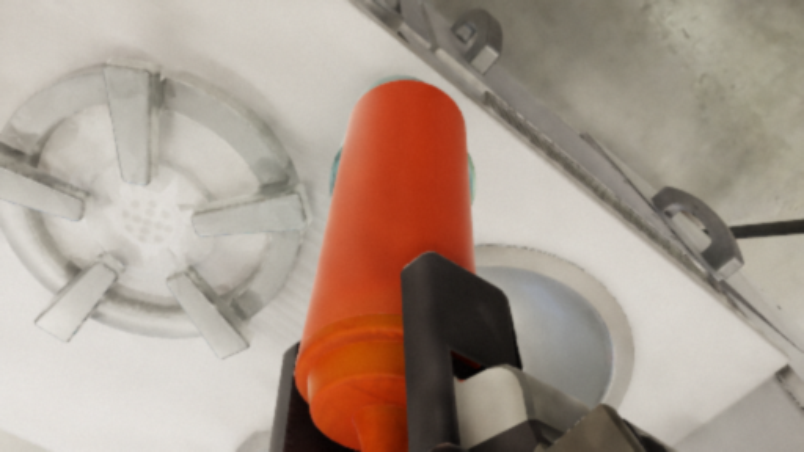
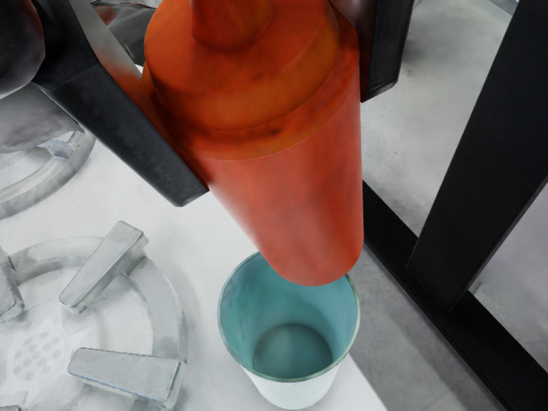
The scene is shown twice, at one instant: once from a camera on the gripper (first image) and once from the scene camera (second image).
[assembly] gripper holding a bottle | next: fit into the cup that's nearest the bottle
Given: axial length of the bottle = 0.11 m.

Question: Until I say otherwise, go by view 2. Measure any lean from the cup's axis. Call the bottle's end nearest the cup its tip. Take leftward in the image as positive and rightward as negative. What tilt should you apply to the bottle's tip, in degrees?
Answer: 8°
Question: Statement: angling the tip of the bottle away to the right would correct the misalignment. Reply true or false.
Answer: false
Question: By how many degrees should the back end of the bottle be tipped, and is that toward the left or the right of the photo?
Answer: 8°, toward the right.
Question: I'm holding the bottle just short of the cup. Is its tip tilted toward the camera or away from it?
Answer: Away from the camera.
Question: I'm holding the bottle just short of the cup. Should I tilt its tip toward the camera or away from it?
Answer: Toward the camera.
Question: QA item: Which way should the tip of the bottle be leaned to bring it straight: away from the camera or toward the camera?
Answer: The tip should be leaned 12° toward the camera.
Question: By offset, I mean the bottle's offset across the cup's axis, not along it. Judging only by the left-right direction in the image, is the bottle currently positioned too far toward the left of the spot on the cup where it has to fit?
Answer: No
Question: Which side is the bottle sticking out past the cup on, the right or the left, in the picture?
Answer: right
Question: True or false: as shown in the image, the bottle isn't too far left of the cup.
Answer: True
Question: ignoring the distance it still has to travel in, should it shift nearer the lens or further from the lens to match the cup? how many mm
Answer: nearer the lens, 20.6 mm
